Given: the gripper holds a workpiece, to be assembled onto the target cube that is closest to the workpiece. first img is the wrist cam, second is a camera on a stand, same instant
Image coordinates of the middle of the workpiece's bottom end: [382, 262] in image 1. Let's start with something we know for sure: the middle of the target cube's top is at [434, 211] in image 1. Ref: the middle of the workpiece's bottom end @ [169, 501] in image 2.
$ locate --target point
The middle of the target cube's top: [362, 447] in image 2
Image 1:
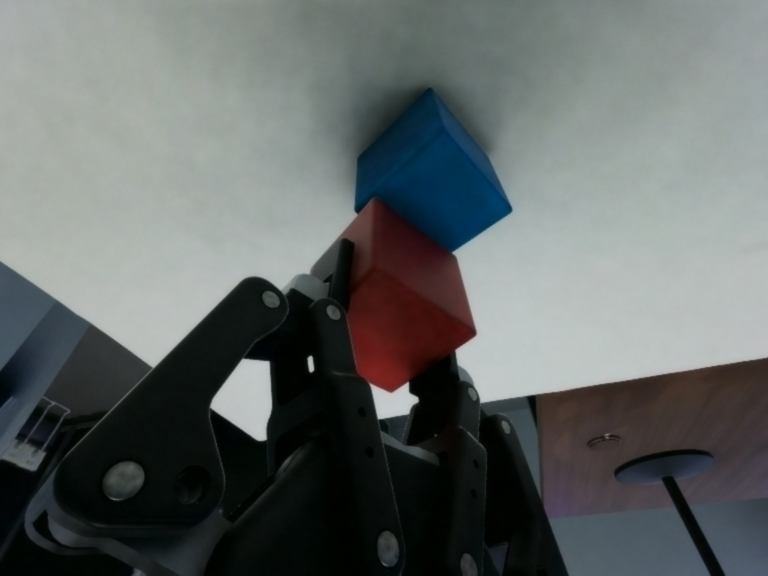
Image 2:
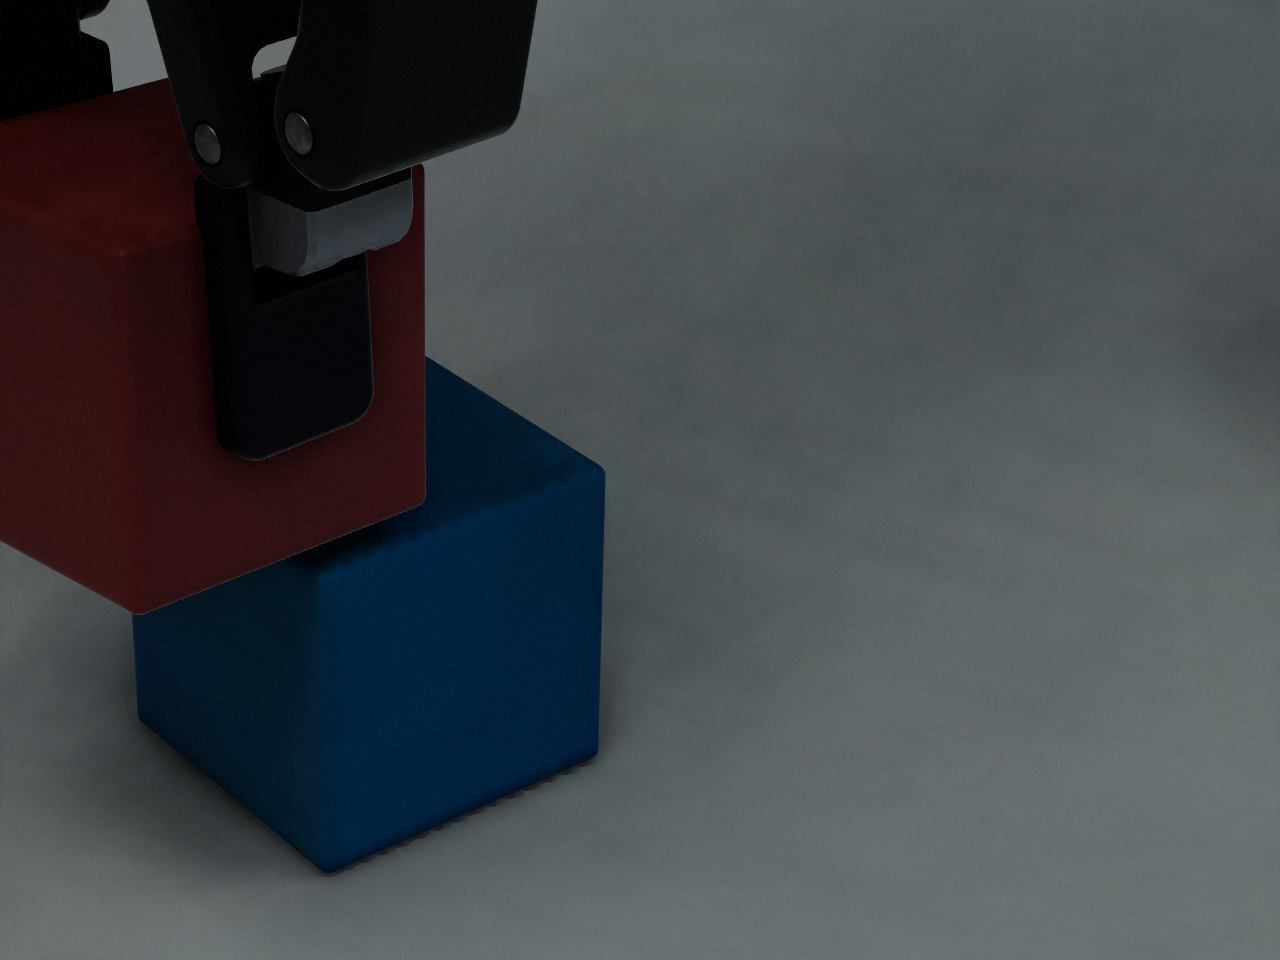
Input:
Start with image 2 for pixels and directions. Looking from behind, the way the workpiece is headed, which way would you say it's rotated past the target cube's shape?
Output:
Counterclockwise.
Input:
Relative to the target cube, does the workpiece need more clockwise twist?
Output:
Yes.
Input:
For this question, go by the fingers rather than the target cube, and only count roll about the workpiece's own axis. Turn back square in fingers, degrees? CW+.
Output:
+2°
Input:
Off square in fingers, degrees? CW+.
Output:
-2°
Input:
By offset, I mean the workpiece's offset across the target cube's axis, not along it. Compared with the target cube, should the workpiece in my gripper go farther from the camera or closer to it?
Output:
It should go farther from the camera.
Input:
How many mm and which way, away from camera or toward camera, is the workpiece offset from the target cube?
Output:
20.2 mm toward the camera.
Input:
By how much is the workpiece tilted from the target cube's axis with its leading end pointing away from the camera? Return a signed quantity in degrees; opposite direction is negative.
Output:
-5
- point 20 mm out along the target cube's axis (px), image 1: [440, 241]
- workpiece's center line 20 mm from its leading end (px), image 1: [383, 290]
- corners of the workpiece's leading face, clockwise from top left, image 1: [375, 193], [457, 256], [389, 314], [309, 267]
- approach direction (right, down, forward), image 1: [-0.02, -0.71, 0.70]
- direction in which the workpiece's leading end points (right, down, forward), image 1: [-0.01, -0.66, 0.75]
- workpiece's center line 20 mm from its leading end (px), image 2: [164, 364]
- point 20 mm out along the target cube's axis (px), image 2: [360, 321]
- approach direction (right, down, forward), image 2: [-0.03, 0.87, 0.49]
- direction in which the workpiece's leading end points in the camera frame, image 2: [-0.02, 0.91, 0.42]
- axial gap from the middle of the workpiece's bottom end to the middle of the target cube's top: 0.38 cm
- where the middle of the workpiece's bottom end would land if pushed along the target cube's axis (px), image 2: [171, 526]
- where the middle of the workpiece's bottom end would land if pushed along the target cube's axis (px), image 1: [382, 256]
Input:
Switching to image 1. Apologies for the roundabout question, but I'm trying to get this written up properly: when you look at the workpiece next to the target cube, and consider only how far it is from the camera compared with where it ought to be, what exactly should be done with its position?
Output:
Move it closer to the camera
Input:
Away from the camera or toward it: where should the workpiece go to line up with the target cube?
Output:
Toward it
